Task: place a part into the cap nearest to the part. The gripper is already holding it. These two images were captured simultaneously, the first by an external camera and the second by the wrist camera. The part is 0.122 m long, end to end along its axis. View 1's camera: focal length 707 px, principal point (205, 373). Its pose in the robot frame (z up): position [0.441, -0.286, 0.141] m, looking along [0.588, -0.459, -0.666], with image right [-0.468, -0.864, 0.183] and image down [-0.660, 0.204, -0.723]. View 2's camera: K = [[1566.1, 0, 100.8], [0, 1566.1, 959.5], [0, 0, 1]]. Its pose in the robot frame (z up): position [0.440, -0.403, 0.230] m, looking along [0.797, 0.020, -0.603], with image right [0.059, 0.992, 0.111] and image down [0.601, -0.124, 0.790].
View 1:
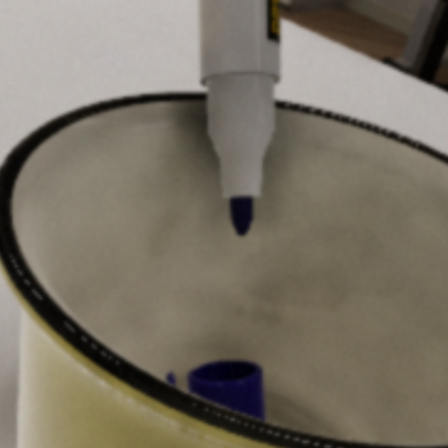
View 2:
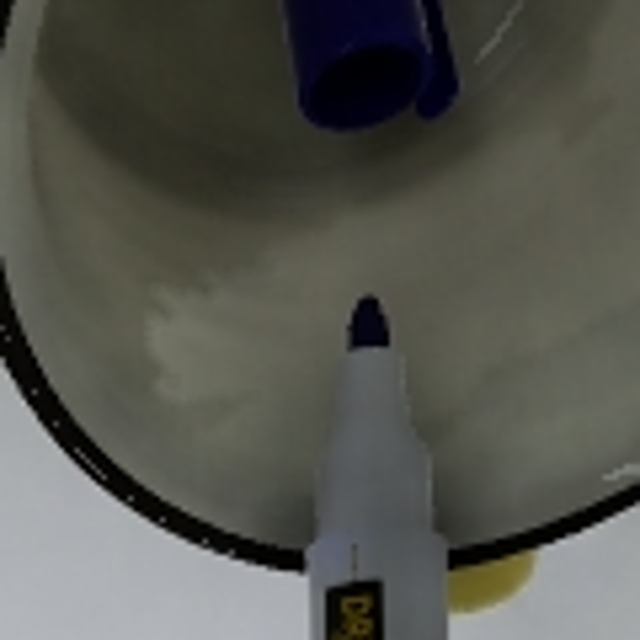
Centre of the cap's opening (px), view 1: (224, 371)
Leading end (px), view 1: (242, 236)
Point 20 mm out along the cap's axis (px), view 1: (216, 275)
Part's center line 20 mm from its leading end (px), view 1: (240, 129)
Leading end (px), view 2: (367, 295)
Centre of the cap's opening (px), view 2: (366, 86)
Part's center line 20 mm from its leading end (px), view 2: (373, 472)
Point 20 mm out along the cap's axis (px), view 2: (397, 245)
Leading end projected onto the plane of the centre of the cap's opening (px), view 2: (325, 77)
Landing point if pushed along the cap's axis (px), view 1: (252, 368)
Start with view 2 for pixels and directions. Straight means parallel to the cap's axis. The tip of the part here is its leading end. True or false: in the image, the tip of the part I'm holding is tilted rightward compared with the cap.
True
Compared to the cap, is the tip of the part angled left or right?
Right.
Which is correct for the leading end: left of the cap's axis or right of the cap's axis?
Left
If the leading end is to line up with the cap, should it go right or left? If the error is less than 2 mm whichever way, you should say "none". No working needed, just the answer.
Right
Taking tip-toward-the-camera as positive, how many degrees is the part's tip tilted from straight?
3 degrees
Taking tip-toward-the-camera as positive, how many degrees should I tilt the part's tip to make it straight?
-3 degrees
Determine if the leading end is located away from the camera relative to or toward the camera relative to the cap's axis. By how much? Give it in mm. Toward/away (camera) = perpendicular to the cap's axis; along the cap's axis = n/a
Toward, 3.8 mm
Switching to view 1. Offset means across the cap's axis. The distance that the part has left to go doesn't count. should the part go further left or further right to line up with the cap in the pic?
further left
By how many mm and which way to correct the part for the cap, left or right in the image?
5.7 mm left
